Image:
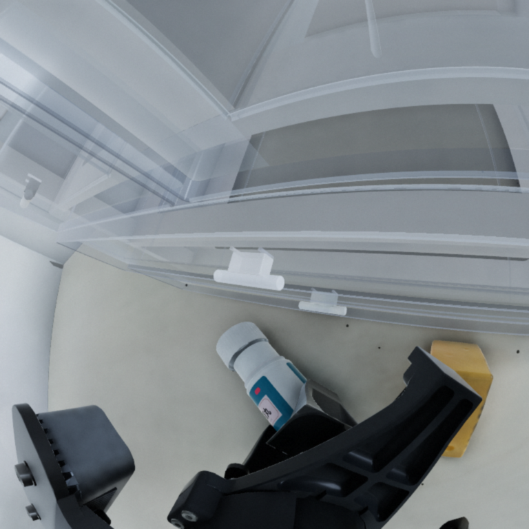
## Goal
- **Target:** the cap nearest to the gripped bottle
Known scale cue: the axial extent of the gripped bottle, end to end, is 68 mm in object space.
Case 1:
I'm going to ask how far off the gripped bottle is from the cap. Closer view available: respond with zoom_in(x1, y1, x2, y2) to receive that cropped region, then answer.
zoom_in(200, 310, 310, 420)
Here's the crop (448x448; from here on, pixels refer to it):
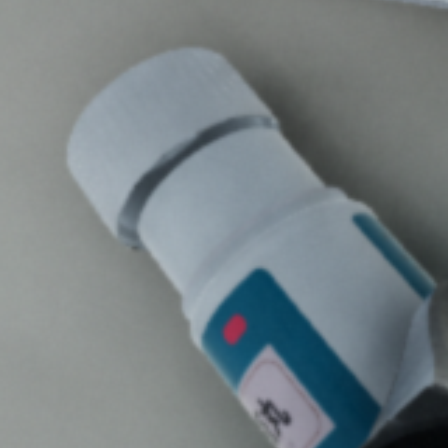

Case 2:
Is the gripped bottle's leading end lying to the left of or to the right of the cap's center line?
Right

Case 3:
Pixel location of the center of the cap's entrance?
[201, 185]

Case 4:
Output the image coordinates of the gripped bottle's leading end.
[213, 190]

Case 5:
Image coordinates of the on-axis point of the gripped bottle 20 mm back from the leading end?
[280, 273]

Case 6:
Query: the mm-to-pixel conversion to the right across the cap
5.6

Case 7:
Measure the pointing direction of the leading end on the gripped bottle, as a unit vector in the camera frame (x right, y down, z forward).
[-0.57, -0.52, 0.63]

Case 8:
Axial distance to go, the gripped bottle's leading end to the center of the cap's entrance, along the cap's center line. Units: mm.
2.9 mm

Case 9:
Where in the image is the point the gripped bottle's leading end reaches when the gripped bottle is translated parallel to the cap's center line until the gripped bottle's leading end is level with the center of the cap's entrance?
[204, 178]

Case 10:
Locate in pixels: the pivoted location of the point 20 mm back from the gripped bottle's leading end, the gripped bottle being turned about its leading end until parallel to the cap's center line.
[280, 273]
